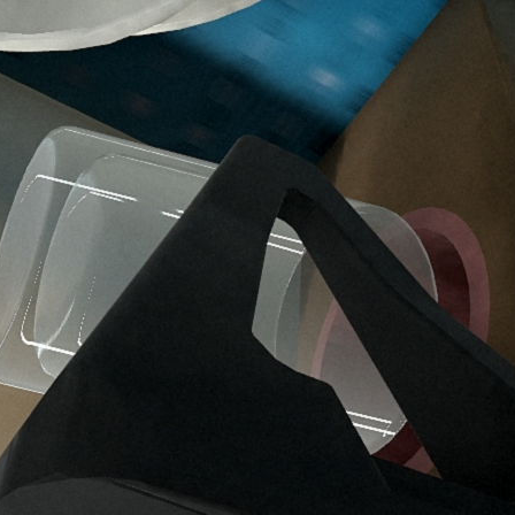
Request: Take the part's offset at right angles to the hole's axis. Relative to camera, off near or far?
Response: Near
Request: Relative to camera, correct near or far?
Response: Far
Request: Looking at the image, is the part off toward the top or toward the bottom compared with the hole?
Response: It's off toward the top of the image.
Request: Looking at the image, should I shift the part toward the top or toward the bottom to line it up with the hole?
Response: Shift it toward the bottom of the image.
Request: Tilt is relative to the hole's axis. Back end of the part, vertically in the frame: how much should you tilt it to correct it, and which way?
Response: 6°, up
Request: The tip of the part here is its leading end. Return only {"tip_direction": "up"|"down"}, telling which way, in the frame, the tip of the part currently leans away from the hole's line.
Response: {"tip_direction": "up"}
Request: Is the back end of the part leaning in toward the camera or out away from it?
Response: toward
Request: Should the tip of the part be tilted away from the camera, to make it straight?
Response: No
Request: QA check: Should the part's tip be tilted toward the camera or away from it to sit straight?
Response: The tip should be tilted 12° toward the camera.
